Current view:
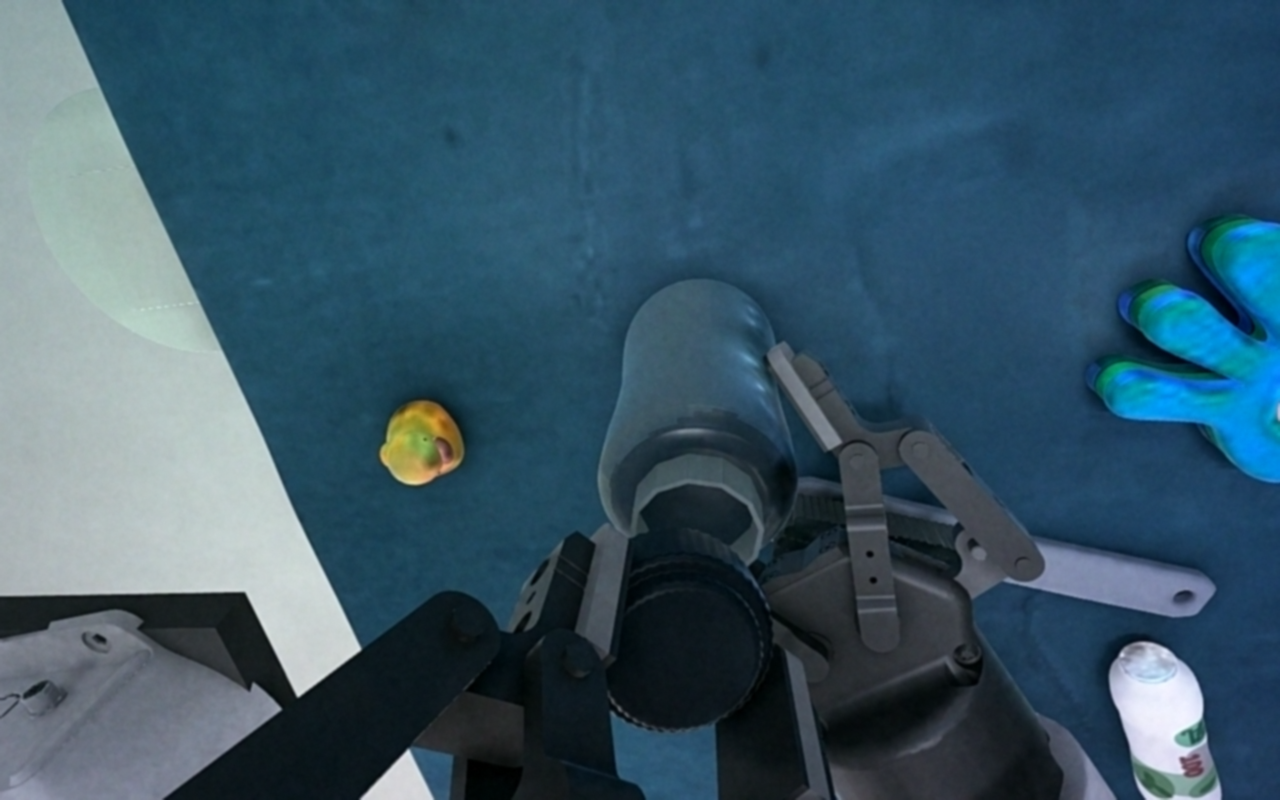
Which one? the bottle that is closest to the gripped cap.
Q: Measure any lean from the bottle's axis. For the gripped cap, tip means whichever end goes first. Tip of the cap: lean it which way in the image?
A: Right
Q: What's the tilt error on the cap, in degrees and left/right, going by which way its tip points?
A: 9° left
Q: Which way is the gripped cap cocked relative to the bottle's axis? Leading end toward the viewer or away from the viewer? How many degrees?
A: away, 18°
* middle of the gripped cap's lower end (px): (669, 611)
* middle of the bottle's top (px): (695, 534)
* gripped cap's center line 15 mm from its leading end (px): (677, 646)
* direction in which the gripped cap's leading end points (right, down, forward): [-0.08, -0.18, 0.98]
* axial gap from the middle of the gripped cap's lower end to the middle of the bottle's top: 28.6 mm
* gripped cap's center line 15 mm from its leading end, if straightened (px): (665, 663)
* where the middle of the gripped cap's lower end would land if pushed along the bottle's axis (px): (674, 532)
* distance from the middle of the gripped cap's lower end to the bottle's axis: 5.5 mm
